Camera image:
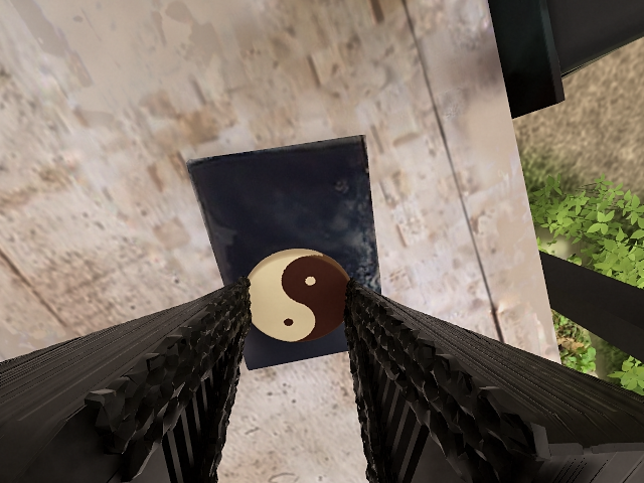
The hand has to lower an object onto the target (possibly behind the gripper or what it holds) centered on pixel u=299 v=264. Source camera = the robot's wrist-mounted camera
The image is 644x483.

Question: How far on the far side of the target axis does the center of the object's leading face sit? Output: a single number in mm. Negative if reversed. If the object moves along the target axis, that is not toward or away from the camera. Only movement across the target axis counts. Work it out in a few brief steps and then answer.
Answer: Leading end at (299, 295), target at (299, 264)
Gap along the axis ≈ 33.9 mm
Pushed straight on, it lands at (300, 263)
Its miss has a component of 1.0 px nearer to the camera
Scale that way ≈ 1.86 px/mm
Offset = 1.0 / 1.86 = 0.5 mm
So: -0.5

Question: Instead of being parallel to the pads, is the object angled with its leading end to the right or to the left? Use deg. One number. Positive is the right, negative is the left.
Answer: 0

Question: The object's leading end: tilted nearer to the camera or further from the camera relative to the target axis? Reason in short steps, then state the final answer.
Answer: Leading end at (299, 295)
10 mm back along its center line: (299, 312)
If it were straight, that would be at (298, 309)
The difference has a component of 3.1 px further from the camera
At about 2.55 px/mm, that's 3.1 / 2.55 = 1.2 mm
Its tail end leans asin(1.2 / 10) = 7° that way, so its leading end points nearer to the camera
So: Nearer
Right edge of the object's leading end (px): (352, 295)
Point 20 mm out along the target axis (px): (299, 281)
